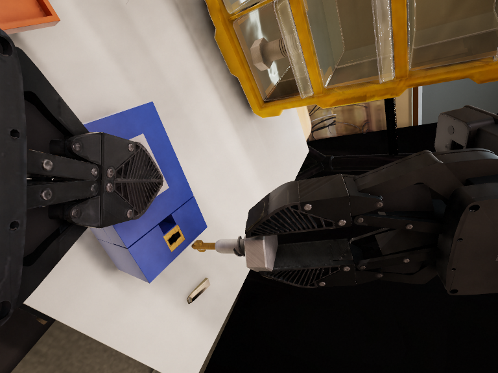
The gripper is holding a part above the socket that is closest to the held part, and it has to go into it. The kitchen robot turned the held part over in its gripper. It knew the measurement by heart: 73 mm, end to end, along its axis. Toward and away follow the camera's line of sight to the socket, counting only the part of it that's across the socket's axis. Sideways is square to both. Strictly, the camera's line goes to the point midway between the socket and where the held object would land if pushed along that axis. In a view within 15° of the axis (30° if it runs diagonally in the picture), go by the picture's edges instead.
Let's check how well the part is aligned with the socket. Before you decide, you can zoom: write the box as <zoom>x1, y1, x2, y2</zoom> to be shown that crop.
<zoom>140, 190, 240, 290</zoom>
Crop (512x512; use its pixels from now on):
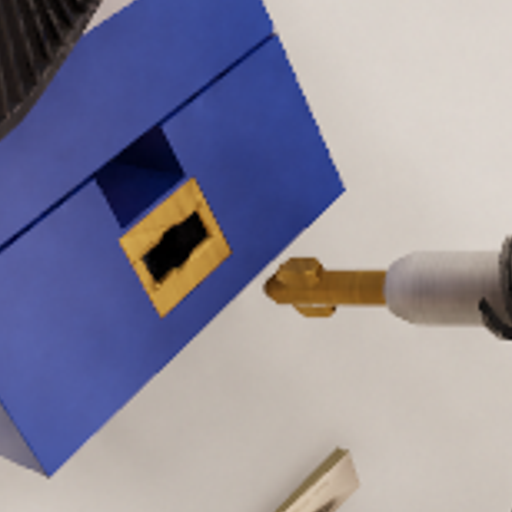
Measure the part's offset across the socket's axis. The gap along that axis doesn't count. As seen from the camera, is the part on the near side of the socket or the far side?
far
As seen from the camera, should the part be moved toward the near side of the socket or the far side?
near
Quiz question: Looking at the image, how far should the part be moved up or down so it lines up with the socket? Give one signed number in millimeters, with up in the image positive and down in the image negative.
+3 mm
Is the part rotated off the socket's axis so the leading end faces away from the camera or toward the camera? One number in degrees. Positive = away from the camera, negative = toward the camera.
-11
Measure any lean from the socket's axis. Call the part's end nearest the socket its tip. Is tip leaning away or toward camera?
toward
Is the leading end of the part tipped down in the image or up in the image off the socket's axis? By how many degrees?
down, 11°
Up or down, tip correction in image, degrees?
Up 11°
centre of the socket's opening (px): (178, 246)
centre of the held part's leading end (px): (267, 287)
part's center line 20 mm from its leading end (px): (369, 287)
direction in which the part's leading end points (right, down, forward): [-0.93, 0.08, 0.36]
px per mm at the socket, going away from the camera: 4.5
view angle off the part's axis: 56°
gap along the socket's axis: 18 mm
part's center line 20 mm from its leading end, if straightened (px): (350, 308)
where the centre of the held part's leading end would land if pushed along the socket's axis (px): (199, 270)
